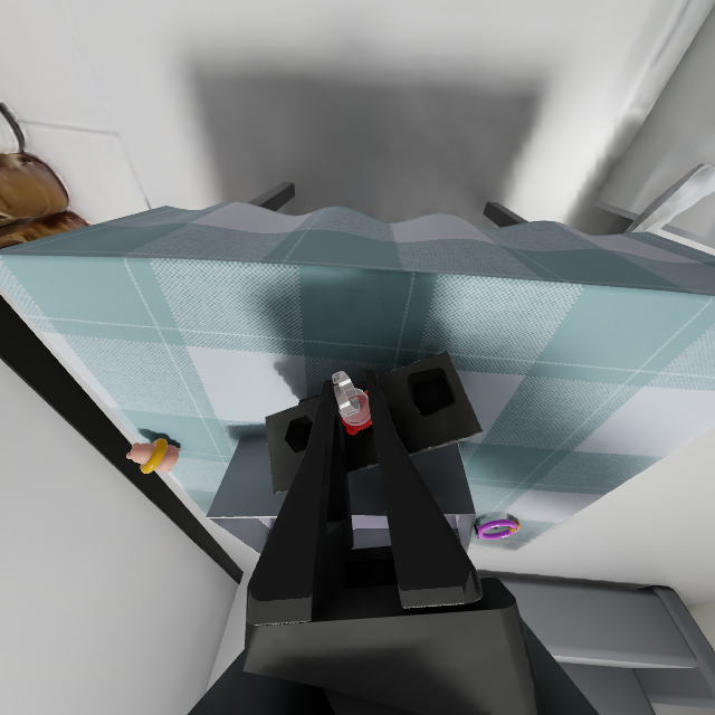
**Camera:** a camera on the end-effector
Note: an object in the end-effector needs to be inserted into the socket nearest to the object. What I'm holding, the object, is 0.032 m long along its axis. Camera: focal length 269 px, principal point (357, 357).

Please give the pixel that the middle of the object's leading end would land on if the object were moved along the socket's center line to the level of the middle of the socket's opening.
(361, 413)
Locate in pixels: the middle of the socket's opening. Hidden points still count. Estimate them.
(361, 413)
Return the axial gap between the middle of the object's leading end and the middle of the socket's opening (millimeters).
3.3 mm
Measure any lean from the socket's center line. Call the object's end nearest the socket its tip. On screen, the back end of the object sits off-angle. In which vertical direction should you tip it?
Down
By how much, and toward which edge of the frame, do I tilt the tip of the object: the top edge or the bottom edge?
14° toward the top edge
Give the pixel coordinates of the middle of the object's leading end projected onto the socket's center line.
(359, 412)
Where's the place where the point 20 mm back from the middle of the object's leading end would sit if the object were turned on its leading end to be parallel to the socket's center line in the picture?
(345, 406)
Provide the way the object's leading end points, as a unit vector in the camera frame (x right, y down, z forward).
[0.31, 0.55, 0.78]
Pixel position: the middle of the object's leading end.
(359, 412)
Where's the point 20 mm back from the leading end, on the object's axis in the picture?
(346, 395)
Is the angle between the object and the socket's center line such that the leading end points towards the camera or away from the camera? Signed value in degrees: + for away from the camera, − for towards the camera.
-6
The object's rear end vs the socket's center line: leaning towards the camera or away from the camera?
Away
